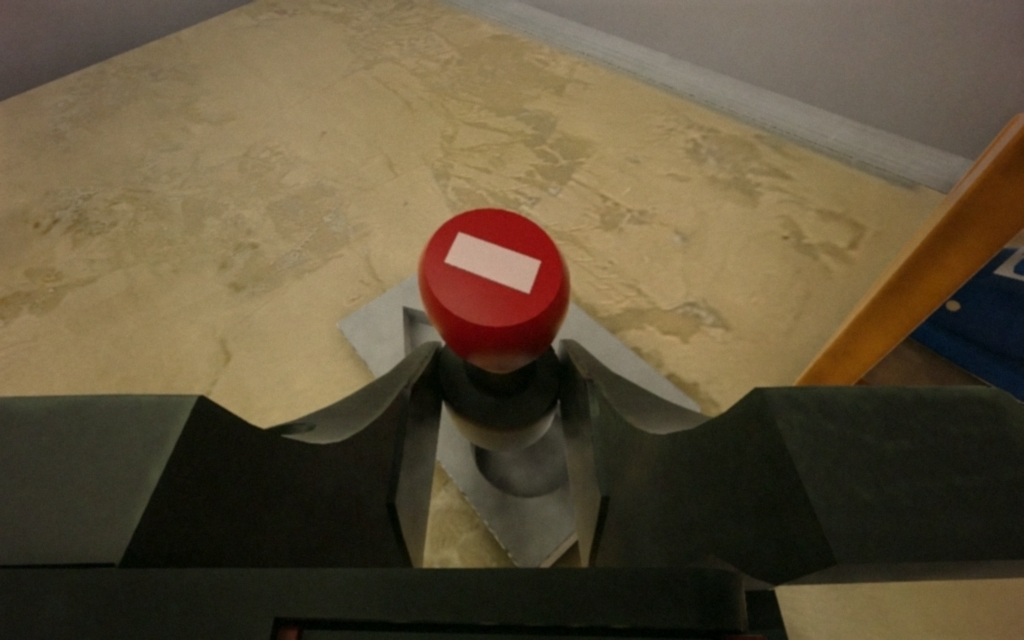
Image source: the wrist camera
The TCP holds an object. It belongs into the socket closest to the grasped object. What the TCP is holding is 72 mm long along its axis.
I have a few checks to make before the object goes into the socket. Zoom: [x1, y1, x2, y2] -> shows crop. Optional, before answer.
[330, 170, 720, 560]
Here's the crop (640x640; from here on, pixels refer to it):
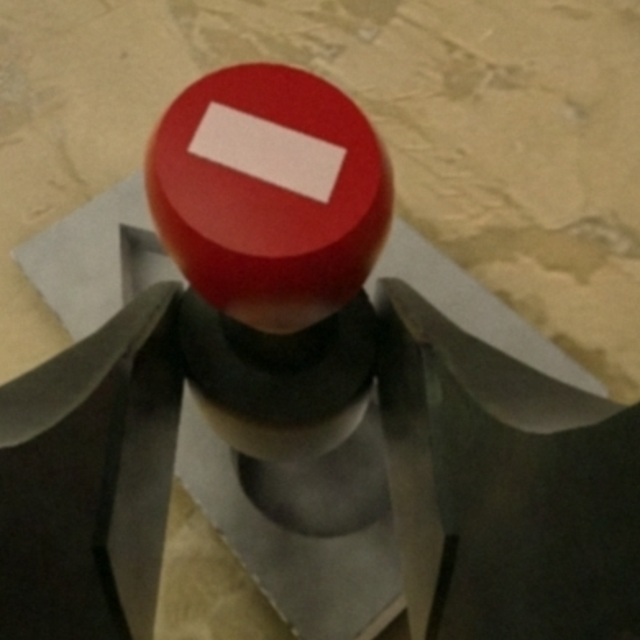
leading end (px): [278, 370]
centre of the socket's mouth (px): [317, 443]
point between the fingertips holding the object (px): [277, 270]
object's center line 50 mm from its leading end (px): [264, 245]
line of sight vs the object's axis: 22 degrees
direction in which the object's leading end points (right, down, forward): [0.02, 0.51, 0.86]
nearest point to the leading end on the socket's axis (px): [310, 407]
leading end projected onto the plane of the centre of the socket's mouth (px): [288, 408]
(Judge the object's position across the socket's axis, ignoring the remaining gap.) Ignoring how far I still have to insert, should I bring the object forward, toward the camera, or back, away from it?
I should bring it forward.
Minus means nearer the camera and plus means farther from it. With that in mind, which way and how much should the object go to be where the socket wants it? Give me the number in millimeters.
-9.7 mm
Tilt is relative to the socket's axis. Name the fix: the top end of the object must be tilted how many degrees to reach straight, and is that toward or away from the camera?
5 degrees away from the camera
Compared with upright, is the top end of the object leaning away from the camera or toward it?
toward
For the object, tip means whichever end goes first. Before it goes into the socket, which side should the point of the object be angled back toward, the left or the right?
It should be angled back toward the right.
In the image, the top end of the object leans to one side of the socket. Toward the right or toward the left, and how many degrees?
Toward the right, 3°
